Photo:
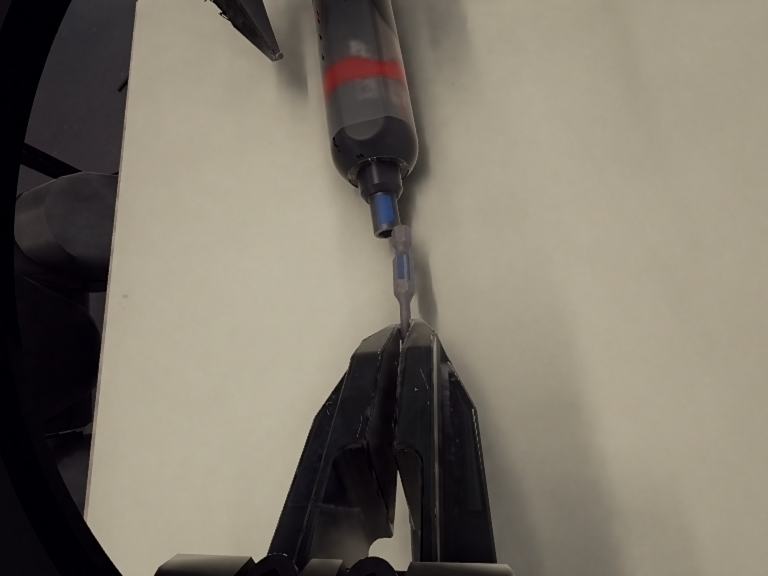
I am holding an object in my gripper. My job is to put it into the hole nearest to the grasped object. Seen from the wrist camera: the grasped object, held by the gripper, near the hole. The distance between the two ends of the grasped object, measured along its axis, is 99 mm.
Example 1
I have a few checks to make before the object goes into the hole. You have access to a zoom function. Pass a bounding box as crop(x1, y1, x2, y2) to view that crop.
crop(320, 190, 460, 330)
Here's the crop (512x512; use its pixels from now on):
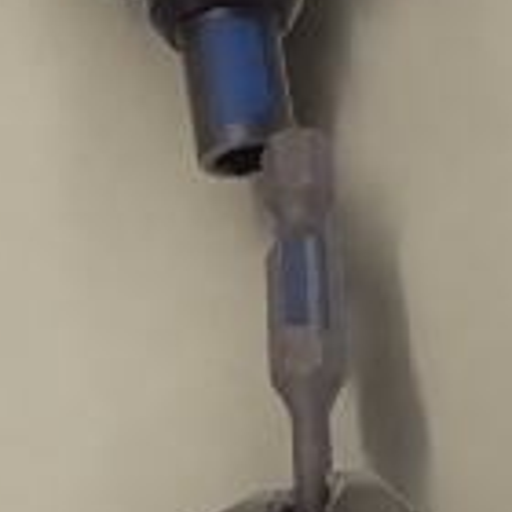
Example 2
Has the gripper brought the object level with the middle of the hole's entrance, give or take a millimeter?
Yes
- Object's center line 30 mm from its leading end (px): [311, 428]
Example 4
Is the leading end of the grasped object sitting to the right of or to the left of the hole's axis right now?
Right
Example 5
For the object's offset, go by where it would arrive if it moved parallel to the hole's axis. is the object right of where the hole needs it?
yes
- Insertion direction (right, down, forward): [-0.15, -0.97, 0.22]
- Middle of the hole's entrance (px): [248, 160]
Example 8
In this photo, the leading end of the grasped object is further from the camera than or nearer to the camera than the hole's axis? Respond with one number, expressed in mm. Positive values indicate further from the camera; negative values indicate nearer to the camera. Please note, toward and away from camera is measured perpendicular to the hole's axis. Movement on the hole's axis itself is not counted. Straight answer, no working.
-4.9
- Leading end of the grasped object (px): [296, 141]
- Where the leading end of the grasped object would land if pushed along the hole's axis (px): [295, 133]
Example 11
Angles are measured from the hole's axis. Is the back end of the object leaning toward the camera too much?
Yes
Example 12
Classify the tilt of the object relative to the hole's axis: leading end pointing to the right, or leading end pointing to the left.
Right
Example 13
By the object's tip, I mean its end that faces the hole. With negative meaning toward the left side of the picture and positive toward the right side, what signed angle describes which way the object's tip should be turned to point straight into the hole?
-6°
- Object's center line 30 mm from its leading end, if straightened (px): [347, 442]
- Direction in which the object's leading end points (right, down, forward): [-0.02, -0.91, 0.41]
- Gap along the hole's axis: 0.8 mm
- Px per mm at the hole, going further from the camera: 3.6
